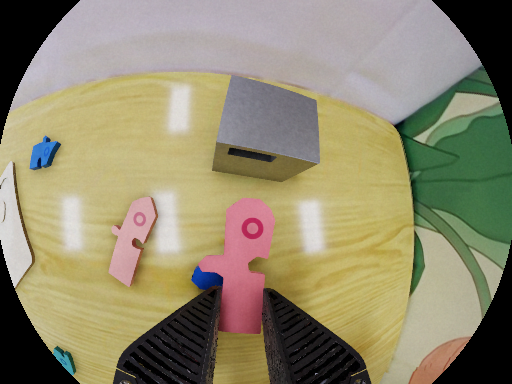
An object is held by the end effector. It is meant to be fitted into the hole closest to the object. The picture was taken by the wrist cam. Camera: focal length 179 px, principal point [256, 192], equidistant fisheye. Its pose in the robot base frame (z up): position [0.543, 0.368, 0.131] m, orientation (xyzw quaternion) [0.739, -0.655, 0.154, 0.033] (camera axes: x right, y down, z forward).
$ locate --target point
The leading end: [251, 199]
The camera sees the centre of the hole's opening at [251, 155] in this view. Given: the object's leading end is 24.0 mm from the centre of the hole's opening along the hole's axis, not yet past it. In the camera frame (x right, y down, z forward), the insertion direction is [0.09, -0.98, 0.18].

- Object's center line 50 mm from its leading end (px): [241, 301]
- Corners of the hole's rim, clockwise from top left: [229, 147], [277, 156], [271, 162], [227, 154]
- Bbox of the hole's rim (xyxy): [227, 147, 277, 162]
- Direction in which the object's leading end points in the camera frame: [0.09, -0.94, 0.32]
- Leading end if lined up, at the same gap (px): [247, 199]
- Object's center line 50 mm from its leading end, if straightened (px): [242, 297]
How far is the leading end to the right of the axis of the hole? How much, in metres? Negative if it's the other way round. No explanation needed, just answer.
0.0022
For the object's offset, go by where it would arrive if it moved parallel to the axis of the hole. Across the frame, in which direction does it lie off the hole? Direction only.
right
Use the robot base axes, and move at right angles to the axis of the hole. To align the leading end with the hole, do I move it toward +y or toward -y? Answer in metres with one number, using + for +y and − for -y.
0.0018
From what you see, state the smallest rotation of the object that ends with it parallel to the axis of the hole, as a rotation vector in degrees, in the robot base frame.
[0, -8, 2]
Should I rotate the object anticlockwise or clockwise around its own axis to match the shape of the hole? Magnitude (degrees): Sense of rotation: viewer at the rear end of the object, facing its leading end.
Clockwise, 11°
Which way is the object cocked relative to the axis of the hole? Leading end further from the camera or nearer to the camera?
Further
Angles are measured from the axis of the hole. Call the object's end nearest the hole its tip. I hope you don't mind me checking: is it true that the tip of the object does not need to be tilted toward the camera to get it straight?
No
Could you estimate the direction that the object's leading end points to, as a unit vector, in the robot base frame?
[0.99, -0.04, -0.14]
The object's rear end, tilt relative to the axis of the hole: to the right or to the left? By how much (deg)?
0°
